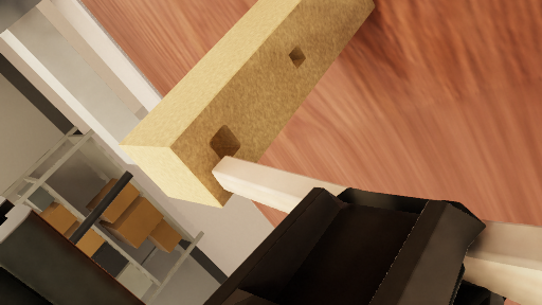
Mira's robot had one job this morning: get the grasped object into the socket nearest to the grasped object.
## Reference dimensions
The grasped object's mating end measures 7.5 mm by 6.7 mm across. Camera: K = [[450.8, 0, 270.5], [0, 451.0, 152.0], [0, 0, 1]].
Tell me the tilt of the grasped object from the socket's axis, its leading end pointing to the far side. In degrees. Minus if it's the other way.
2
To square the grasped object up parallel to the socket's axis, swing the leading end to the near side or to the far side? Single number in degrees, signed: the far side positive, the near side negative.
-2
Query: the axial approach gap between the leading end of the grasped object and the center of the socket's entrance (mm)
2.1 mm
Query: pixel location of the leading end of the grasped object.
[224, 172]
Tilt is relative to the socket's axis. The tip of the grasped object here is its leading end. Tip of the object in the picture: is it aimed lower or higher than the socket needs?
higher
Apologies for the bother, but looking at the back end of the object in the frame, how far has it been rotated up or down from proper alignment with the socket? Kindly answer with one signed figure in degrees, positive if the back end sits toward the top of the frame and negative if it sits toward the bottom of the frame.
-7°
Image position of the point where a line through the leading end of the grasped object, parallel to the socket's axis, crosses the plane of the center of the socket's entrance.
[220, 171]
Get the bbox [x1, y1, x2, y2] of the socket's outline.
[207, 122, 242, 165]
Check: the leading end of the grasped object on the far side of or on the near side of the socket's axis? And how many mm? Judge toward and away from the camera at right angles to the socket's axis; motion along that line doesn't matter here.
Near side, 1.0 mm
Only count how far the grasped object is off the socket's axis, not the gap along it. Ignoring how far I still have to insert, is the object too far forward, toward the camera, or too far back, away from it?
It's too far forward.
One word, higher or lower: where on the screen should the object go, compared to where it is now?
higher
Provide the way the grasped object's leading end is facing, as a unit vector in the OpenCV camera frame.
[-0.62, -0.15, 0.77]
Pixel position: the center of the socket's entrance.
[225, 144]
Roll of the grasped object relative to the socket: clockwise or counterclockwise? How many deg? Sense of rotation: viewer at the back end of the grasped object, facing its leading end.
Clockwise, 1°
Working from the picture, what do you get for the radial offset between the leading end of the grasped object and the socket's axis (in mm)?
7.5 mm
